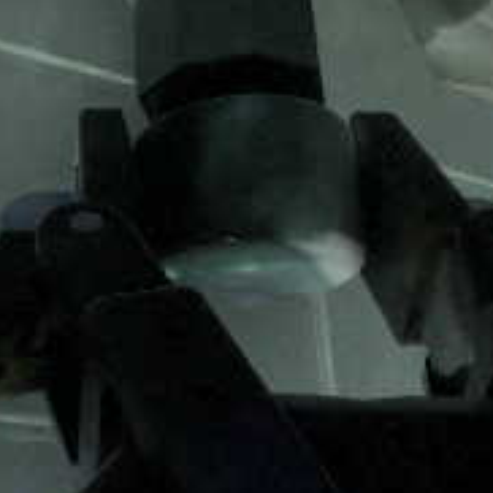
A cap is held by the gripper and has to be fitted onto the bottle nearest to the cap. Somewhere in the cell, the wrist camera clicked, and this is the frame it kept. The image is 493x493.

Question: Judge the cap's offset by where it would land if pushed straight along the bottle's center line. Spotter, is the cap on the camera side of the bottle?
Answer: No
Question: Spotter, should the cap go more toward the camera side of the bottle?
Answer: Yes
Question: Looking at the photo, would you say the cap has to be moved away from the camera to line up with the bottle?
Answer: No
